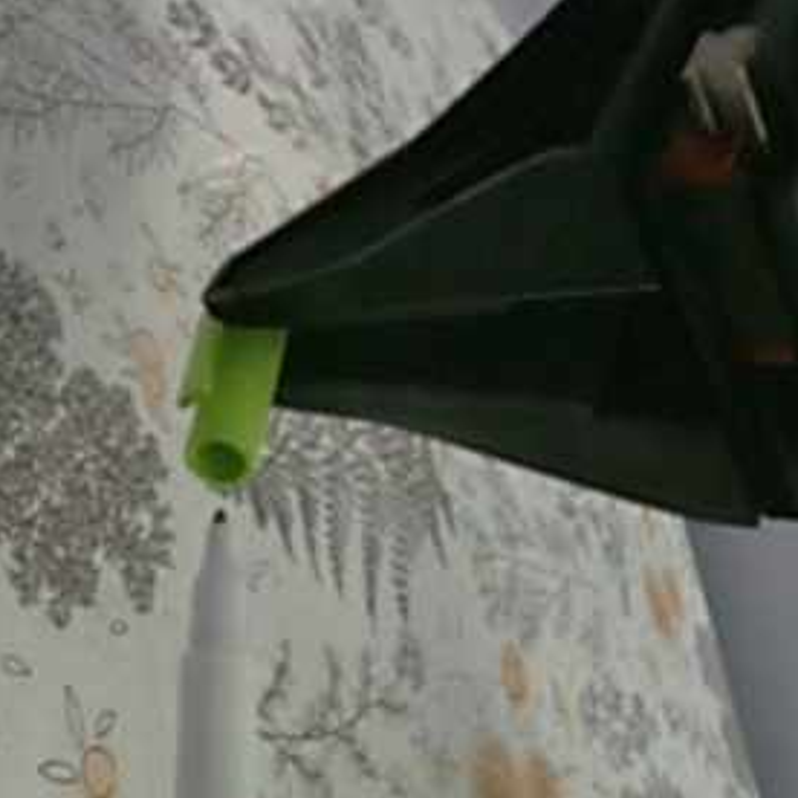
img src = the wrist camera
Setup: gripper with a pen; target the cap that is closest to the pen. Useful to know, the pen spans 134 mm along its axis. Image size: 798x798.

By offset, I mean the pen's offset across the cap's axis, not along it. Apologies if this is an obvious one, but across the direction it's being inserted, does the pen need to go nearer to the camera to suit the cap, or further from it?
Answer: further
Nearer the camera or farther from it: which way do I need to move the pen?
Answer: Farther from it.
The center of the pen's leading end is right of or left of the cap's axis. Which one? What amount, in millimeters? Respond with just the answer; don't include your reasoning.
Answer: 1.9 mm right
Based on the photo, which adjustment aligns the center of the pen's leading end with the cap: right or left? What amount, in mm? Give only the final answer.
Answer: 1.9 mm left
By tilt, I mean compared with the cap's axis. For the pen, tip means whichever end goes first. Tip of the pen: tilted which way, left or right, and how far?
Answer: 11° to the left
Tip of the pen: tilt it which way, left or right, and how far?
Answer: 11° to the right
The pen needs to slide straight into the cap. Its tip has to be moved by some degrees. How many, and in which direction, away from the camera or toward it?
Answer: 8 degrees, away from the camera.
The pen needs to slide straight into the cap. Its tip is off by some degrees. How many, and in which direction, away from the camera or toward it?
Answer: 8 degrees, toward the camera.
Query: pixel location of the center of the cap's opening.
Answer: (218, 461)
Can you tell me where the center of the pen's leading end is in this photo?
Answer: (220, 507)
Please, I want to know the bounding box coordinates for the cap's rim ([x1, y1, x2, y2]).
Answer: [191, 441, 246, 481]
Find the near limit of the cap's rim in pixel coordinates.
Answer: (223, 442)
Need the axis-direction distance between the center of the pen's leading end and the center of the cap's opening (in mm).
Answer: 11.2
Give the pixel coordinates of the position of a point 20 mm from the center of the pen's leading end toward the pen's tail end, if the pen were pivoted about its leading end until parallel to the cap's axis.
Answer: (191, 621)
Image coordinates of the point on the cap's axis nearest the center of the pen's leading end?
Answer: (204, 517)
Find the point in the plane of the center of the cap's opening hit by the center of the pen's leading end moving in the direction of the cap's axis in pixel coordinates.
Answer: (234, 452)
